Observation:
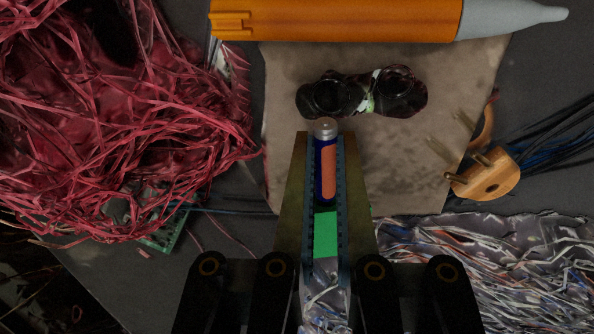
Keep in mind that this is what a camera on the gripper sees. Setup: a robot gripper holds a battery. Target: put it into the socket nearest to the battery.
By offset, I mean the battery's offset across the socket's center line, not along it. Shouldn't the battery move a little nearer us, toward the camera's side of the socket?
No

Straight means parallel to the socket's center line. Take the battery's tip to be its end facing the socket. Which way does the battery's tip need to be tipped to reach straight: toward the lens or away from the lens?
Toward the lens, by 9°.

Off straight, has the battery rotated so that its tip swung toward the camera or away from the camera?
Away from the camera
